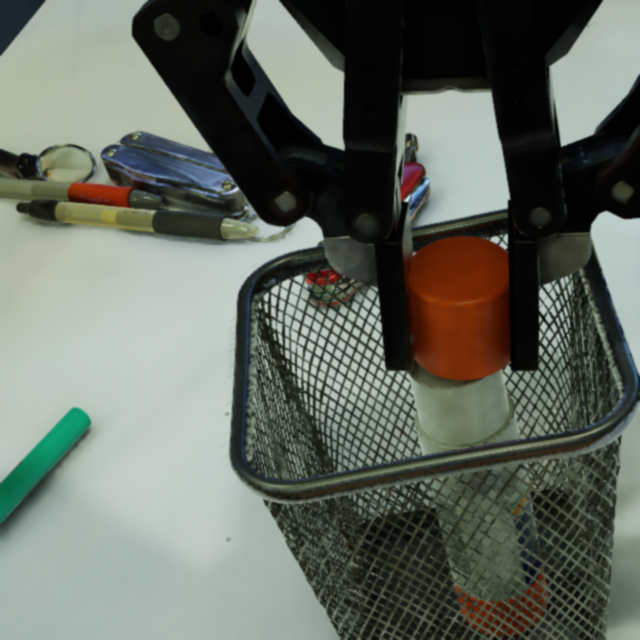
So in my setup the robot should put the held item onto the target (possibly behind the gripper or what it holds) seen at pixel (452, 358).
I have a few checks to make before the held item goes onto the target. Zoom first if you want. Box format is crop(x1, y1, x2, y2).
crop(370, 230, 590, 450)
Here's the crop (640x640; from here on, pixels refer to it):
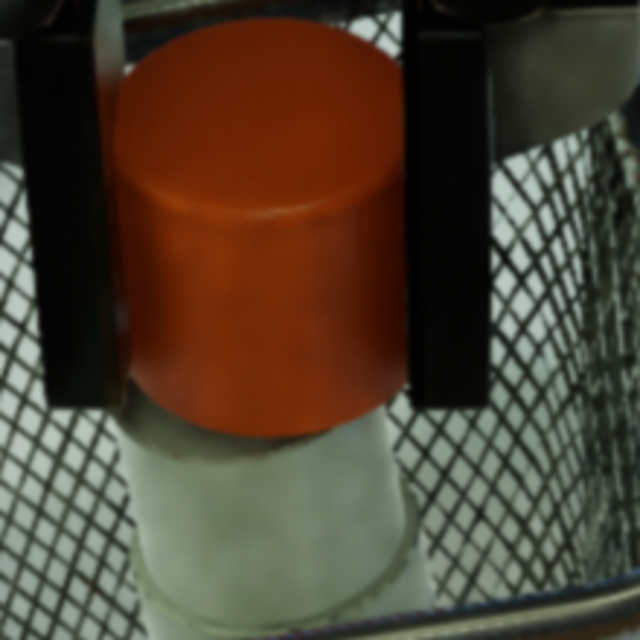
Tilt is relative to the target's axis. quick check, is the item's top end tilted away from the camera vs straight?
no
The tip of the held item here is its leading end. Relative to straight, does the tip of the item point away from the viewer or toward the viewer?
away
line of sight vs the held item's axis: 47.1°
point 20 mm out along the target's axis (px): (202, 197)
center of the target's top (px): (240, 373)
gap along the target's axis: 2 mm
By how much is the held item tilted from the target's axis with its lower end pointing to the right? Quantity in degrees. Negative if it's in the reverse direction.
-5.8
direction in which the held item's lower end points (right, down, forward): [0.12, 0.74, 0.66]
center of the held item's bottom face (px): (274, 330)
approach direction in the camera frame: [0.22, 0.77, 0.60]
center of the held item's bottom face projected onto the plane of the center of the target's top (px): (278, 350)
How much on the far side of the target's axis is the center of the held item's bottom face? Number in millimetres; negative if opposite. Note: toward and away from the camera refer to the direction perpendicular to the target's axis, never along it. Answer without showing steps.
2
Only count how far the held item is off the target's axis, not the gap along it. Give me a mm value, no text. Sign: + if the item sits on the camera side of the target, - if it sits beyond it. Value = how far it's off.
-2
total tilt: 7.1°
